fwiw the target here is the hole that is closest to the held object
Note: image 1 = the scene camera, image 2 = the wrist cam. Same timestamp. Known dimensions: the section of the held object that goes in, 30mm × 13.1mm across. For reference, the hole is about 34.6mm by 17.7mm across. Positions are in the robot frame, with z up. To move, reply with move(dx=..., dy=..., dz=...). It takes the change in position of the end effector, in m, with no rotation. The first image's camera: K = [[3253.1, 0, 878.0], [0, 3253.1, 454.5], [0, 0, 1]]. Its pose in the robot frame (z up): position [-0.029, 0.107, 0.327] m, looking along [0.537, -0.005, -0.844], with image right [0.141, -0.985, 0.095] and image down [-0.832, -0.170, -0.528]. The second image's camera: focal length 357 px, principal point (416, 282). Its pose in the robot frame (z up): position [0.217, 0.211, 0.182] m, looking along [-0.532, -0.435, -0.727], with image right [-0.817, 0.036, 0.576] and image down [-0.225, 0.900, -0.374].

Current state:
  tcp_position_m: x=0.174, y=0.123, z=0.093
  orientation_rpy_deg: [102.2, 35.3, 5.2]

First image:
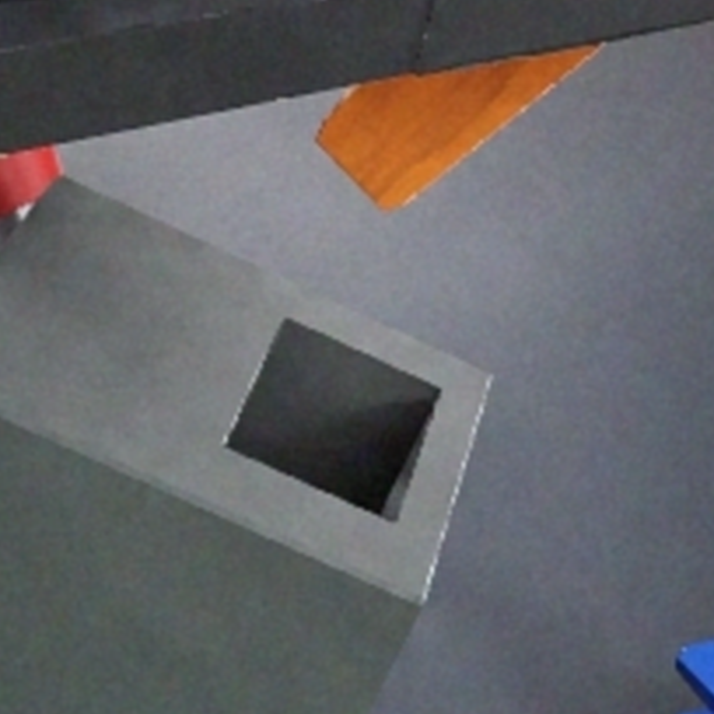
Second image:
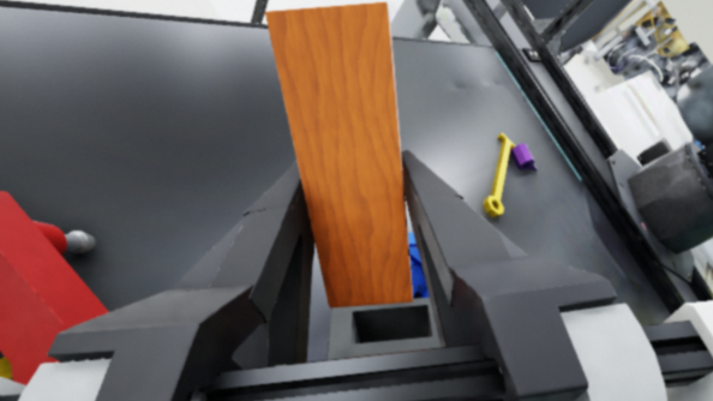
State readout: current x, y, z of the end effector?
x=0.174, y=0.123, z=0.093

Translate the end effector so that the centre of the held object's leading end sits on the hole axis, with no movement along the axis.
move(dx=-0.005, dy=-0.008, dz=0.001)

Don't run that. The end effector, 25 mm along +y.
move(dx=0.000, dy=0.025, dz=0.000)
